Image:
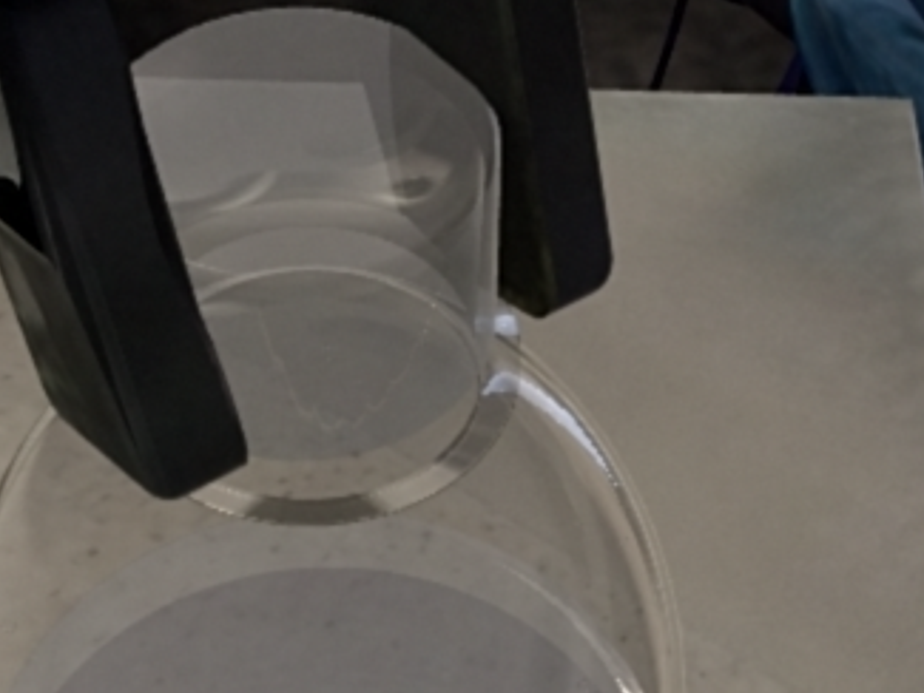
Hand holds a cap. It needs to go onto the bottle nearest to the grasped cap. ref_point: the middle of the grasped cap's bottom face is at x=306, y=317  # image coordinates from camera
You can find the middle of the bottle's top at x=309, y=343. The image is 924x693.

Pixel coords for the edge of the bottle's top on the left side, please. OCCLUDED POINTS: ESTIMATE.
x=94, y=349
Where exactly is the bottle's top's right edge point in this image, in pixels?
x=522, y=337
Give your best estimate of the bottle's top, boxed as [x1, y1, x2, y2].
[94, 193, 521, 510]
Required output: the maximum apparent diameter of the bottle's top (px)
427 px
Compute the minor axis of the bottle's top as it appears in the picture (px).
315 px
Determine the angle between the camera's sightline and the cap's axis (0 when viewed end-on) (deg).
45°
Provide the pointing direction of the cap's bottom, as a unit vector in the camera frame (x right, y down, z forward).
[0.00, 0.54, 0.84]
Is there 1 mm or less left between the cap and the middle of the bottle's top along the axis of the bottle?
yes
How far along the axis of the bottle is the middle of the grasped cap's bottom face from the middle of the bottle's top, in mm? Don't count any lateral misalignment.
0.9 mm
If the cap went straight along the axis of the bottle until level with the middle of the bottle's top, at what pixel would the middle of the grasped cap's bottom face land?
x=306, y=325
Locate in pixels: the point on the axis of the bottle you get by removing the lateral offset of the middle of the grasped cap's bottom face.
x=309, y=334
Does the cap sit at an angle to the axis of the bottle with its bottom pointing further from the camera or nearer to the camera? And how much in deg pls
nearer, 1°
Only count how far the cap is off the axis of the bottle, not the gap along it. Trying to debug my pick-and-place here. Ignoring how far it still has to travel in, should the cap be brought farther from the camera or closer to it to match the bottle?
Closer
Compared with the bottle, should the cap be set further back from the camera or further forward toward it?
Further forward
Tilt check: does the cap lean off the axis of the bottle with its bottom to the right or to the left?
right
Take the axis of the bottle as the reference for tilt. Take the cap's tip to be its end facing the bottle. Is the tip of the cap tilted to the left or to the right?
The tip is tilted to the right.
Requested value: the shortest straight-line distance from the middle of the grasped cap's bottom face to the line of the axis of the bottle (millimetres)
1.9 mm
